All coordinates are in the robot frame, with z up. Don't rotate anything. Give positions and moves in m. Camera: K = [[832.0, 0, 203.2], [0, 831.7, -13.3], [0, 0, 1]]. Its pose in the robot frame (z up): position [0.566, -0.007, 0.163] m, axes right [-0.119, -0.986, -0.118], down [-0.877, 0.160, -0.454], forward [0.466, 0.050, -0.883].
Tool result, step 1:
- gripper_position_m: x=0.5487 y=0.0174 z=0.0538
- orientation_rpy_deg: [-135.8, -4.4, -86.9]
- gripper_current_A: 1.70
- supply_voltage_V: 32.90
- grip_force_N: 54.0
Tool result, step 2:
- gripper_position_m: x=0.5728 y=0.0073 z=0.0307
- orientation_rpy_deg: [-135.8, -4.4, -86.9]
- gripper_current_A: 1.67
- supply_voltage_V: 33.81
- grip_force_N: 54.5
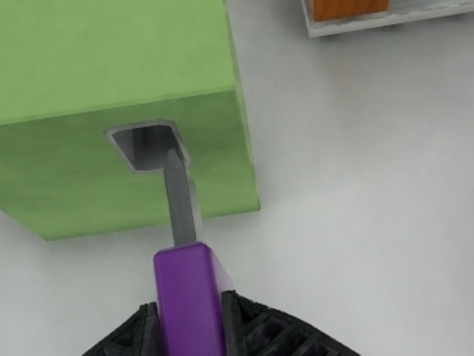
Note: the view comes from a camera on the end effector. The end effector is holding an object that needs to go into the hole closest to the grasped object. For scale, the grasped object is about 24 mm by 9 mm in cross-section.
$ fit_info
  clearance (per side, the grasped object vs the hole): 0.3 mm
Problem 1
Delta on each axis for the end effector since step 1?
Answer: x=0.0241 y=-0.0101 z=-0.0231
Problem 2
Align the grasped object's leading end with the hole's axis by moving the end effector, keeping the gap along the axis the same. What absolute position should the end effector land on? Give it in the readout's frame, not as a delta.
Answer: x=0.5728 y=0.0117 z=0.0287
